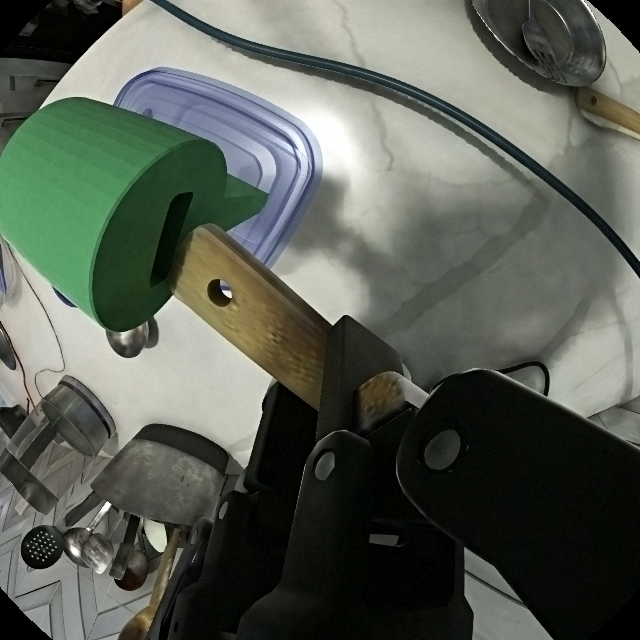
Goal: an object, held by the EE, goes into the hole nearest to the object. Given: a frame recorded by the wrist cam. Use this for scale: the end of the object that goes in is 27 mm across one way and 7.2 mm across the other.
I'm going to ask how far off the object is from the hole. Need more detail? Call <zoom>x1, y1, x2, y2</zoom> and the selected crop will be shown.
<zoom>100, 100, 370, 370</zoom>
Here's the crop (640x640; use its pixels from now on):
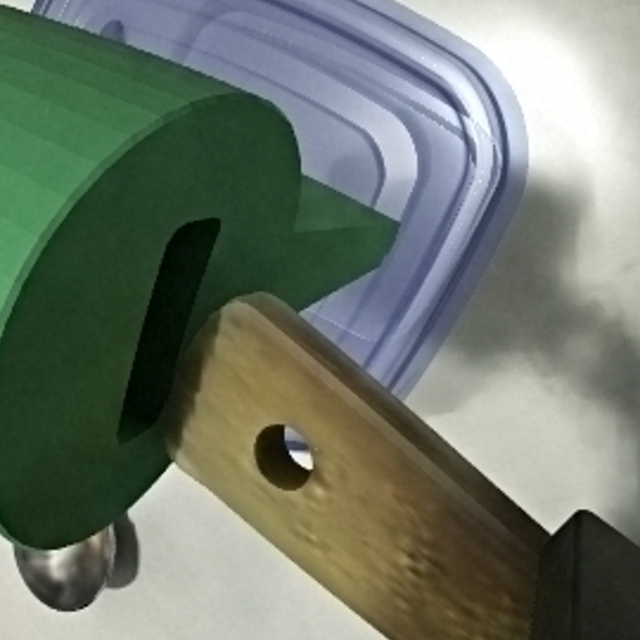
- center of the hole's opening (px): (163, 335)
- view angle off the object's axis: 65 deg
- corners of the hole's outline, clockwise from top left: (173, 225), (225, 215), (159, 421), (112, 452)
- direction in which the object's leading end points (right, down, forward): [-0.77, -0.64, -0.08]
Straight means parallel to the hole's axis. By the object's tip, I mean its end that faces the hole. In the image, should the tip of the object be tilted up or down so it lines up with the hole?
down
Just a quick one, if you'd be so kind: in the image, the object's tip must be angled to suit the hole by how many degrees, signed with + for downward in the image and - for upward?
+10°
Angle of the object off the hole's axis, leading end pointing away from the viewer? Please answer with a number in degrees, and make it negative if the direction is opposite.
2
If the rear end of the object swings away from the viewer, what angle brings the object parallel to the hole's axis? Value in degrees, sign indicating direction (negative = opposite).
2
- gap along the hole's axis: 2.3 mm
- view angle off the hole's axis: 63 deg
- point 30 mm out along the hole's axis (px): (369, 455)
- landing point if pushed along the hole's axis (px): (178, 350)
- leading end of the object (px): (191, 357)
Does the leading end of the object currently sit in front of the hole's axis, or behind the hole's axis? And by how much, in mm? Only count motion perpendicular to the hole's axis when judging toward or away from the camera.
6.1 mm behind
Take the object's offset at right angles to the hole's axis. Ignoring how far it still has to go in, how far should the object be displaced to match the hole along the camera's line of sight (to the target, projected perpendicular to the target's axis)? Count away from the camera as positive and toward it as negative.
-6.1 mm
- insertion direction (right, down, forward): [-0.86, -0.49, -0.13]
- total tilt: 10 deg
